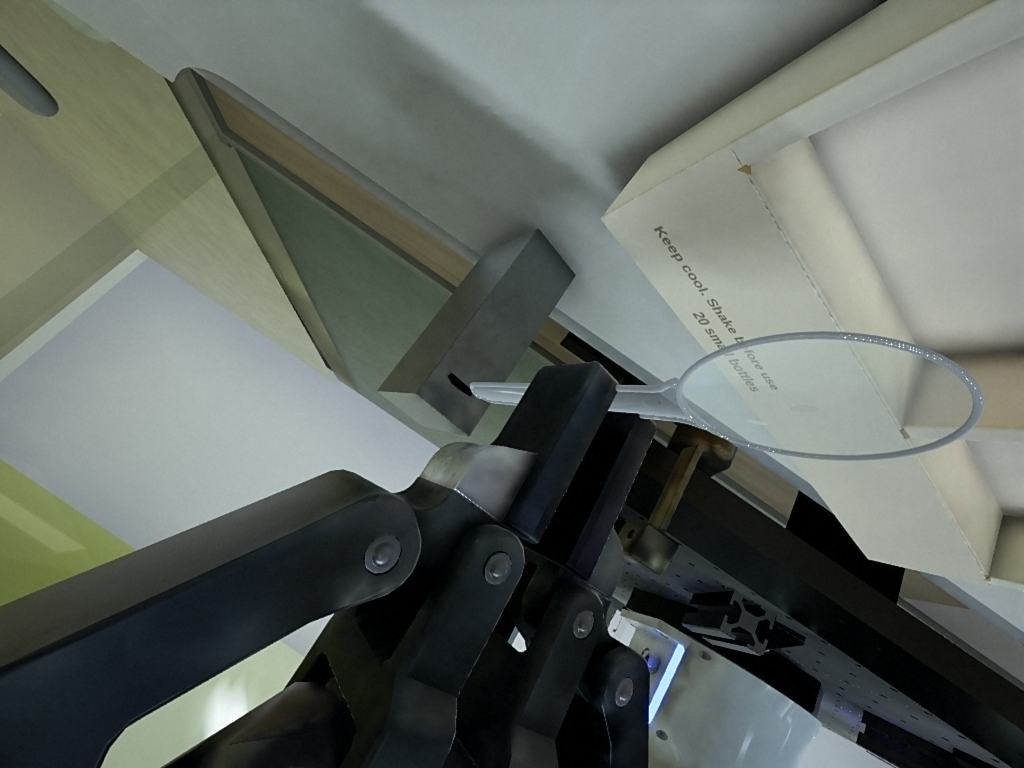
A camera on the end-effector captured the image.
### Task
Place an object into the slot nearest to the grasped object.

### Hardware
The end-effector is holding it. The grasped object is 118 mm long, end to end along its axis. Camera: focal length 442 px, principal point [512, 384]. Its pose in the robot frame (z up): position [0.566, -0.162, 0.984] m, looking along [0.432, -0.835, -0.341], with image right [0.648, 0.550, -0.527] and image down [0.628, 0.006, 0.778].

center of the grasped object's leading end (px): [475, 393]
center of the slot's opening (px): [460, 385]
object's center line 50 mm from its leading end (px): [576, 398]
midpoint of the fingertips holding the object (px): [598, 392]
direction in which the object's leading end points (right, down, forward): [-0.56, 0.00, 0.83]
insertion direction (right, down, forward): [-0.55, -0.01, 0.83]
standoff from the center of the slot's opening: 7.1 mm
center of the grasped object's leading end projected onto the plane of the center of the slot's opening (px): [465, 392]
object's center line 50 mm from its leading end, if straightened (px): [575, 398]

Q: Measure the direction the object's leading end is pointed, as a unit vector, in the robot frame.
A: [-0.01, -1.00, 0.01]

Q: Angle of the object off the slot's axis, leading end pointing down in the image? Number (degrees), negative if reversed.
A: 0

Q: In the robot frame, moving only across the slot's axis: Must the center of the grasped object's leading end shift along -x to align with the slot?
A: yes

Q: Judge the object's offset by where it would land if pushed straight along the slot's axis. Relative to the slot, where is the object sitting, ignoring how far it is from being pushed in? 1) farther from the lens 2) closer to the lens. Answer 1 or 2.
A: 1

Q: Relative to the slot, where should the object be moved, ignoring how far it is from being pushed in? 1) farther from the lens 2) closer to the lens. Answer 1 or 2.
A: 2

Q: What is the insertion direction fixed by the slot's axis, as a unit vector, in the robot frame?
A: [0.00, -1.00, 0.00]

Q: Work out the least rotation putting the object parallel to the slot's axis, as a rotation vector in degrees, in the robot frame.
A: [0, 0, 0]
